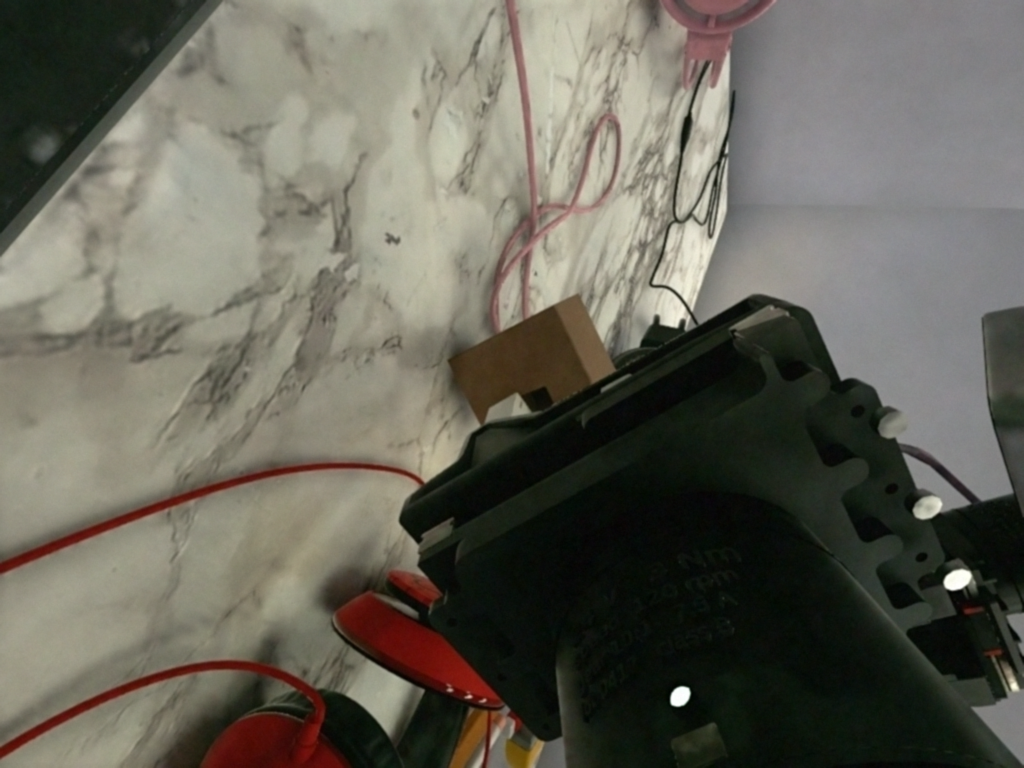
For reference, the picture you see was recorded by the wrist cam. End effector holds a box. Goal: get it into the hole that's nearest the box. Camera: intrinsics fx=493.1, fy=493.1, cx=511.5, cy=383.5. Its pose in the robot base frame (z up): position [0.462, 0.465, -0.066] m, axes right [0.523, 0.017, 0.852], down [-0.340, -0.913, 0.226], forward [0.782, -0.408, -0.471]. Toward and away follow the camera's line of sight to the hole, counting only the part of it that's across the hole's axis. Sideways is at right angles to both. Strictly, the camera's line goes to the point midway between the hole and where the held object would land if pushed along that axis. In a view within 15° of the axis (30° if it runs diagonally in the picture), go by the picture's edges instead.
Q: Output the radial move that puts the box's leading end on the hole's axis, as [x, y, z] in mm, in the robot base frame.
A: [0.0, -7.1, 2.4]
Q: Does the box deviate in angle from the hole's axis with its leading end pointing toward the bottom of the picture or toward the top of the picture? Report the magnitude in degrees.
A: 19° up
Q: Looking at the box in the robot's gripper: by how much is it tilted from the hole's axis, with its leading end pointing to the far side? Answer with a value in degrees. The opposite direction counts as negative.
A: +17
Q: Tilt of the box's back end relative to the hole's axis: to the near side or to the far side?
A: near side
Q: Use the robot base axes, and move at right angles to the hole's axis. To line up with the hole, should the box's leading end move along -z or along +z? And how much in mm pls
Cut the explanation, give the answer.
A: 2 mm +z
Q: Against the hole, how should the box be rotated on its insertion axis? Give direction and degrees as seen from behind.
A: Clockwise 2°
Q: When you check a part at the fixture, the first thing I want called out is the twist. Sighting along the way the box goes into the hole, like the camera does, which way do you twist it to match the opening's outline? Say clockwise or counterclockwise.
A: clockwise
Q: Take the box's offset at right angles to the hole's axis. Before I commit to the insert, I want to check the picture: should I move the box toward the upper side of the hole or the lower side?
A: Move it toward the lower side in the picture.
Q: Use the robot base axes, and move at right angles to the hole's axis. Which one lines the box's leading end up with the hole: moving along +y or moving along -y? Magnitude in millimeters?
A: 7 mm -y
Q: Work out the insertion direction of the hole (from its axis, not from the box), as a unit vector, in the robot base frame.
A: [1.00, 0.00, 0.00]
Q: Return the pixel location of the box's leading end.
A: (521, 424)
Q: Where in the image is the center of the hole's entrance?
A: (545, 422)
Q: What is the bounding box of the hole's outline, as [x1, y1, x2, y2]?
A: [515, 386, 576, 456]
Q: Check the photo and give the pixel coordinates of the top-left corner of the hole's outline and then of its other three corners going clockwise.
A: (515, 397), (545, 386), (576, 448), (544, 456)
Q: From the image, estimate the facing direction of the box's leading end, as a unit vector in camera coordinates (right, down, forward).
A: [0.11, -0.41, 0.91]
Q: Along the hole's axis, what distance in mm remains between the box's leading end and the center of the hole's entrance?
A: 20 mm
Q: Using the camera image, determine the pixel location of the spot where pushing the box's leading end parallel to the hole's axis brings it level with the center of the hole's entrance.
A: (541, 408)
